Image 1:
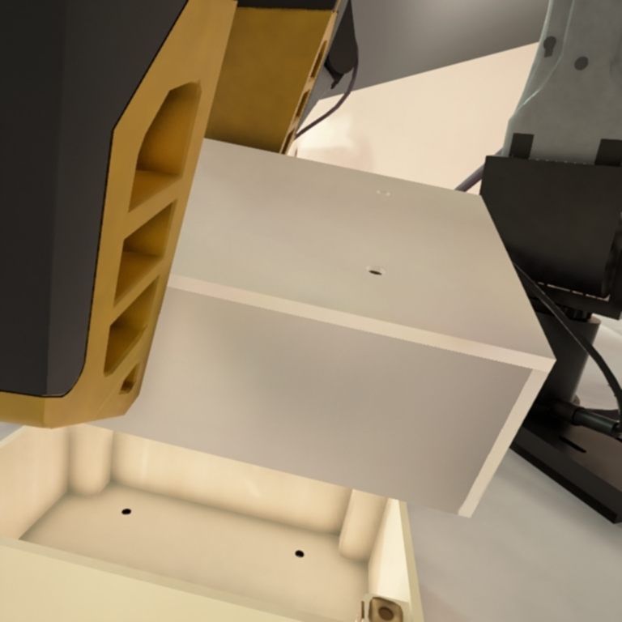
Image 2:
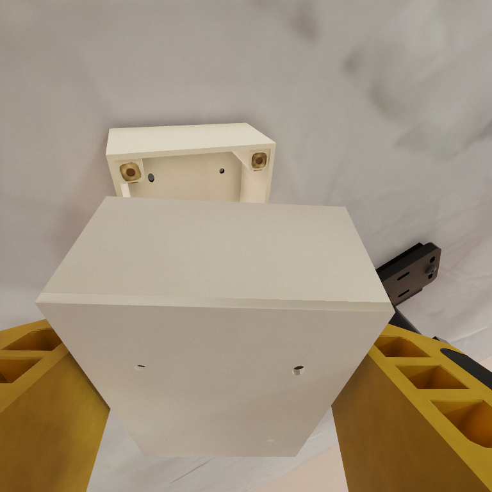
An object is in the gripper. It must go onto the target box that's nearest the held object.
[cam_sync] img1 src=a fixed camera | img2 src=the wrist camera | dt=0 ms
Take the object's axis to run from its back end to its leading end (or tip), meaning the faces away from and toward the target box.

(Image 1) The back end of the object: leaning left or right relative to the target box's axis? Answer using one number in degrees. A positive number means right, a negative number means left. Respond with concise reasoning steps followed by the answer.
Leading end at [226, 334]
30 mm back along its center line: [233, 219]
If it were straight, that would be at [244, 210]
The difference has a component of 9.2 px left
At about 4.73 px/mm, that's 9.2 / 4.73 = 1.9 mm
Its back end leans asin(1.9 / 30) = 4° that way, so its leading end points right
=> -4
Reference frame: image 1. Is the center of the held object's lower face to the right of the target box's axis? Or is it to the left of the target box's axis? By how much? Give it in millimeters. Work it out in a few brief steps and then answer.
Leading end at [226, 334], target box at [205, 479]
Gap along the axis ≈ 41.4 mm
Pushed straight on, it lands at [204, 481]
Its miss has a component of 0.2 px left
Scale that way ≈ 3.83 px/mm
Offset = 0.2 / 3.83 = 0.1 mm
=> 0.1 mm left
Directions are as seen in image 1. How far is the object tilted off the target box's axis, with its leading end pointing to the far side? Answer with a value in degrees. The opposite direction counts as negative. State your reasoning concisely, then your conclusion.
If it were straight, the object would be seen about 71° from end-on
It's seen about 52° from end-on
Its back end leans 71 - 52 = 19° to the near side, so its leading end points to the far side
=> 19
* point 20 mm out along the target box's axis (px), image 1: [215, 412]
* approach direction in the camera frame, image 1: [-0.18, 0.95, 0.25]
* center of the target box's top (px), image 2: [204, 253]
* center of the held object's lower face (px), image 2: [226, 316]
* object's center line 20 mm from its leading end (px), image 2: [223, 364]
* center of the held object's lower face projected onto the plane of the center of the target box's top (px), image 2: [202, 253]
